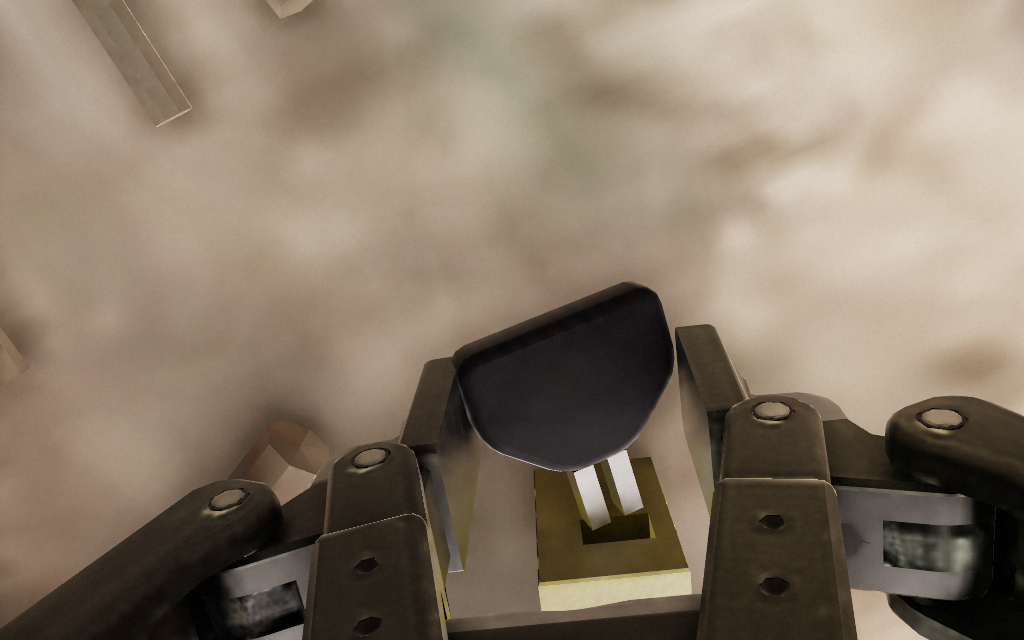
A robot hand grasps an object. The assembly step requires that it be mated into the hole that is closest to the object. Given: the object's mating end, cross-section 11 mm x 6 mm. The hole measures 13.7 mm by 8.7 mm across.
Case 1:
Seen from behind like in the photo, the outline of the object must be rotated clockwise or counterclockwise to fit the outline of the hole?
clockwise

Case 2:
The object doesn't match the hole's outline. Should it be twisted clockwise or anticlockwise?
clockwise

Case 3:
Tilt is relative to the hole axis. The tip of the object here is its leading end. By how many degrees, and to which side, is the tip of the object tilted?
11° to the right

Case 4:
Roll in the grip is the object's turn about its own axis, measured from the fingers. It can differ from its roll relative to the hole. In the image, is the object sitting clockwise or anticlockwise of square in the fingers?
anticlockwise

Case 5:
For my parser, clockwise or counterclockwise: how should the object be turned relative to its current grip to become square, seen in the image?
clockwise

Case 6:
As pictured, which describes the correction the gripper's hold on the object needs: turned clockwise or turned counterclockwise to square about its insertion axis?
It needs to be turned clockwise.

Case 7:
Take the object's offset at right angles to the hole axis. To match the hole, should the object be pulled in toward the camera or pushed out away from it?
Pulled in

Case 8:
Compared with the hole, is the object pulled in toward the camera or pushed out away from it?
Pushed out

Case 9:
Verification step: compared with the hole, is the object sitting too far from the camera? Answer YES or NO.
YES
